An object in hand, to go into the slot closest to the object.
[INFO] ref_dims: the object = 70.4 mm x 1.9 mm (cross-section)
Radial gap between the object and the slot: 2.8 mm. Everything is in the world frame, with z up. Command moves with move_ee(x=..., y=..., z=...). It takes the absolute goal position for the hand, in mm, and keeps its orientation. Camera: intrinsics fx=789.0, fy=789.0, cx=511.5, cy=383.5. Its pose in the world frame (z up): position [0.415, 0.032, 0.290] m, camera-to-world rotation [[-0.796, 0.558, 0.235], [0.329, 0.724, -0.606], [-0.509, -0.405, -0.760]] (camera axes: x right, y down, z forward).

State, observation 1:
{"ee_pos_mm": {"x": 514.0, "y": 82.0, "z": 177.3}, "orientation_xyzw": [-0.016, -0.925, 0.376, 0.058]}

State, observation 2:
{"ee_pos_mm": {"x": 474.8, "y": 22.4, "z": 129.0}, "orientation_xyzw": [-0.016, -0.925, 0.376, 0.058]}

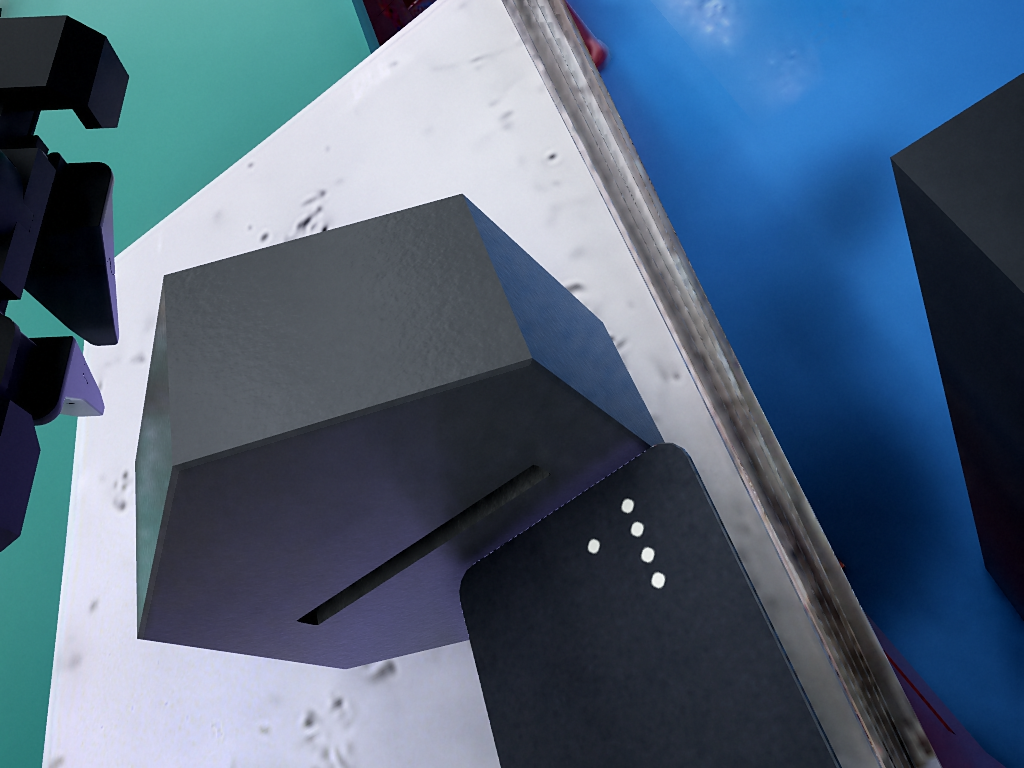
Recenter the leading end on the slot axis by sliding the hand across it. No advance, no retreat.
move_ee(x=506.8, y=21.0, z=143.0)
